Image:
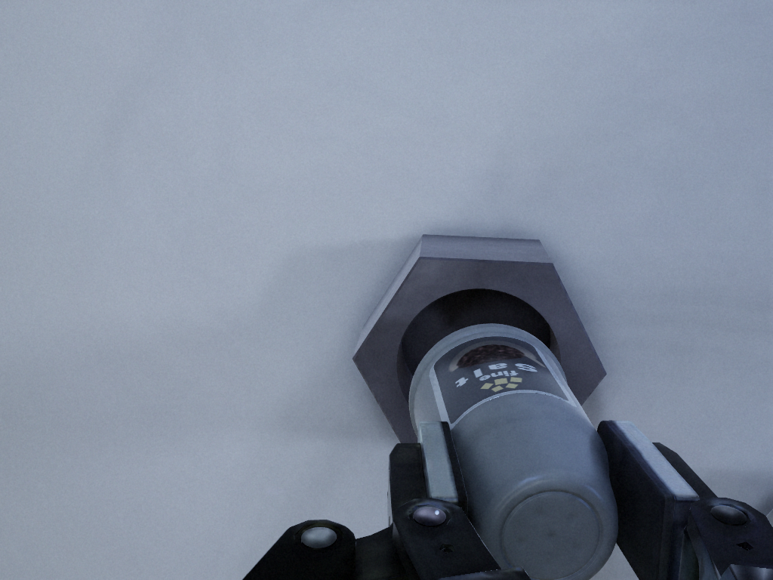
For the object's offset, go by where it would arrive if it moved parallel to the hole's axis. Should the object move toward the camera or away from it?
toward
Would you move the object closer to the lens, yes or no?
Yes
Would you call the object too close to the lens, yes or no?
No
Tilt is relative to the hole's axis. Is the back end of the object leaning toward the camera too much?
Yes
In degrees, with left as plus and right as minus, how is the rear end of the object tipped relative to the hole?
-7°
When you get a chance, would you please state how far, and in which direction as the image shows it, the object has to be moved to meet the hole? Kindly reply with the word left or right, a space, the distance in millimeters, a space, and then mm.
left 1 mm
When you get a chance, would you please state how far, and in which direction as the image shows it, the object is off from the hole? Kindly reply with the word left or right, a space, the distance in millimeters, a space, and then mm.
right 1 mm
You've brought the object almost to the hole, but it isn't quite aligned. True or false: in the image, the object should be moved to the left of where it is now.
True
